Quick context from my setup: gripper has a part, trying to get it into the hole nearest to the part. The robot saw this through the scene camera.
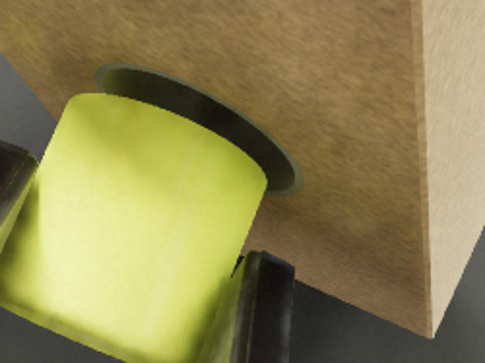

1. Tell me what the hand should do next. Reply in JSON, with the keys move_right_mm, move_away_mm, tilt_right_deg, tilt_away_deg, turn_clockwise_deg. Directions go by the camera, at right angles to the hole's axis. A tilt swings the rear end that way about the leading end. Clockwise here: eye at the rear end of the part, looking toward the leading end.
{"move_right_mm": 2.8, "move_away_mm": 1.5, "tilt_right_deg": -7, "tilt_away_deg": 0, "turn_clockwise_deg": 0}
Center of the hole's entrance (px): (196, 133)
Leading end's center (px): (166, 146)
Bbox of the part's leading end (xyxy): [68, 92, 267, 193]
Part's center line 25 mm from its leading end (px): (97, 308)
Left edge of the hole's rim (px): (102, 79)
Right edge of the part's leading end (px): (264, 188)
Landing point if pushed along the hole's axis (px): (181, 120)
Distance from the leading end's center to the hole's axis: 3.2 mm
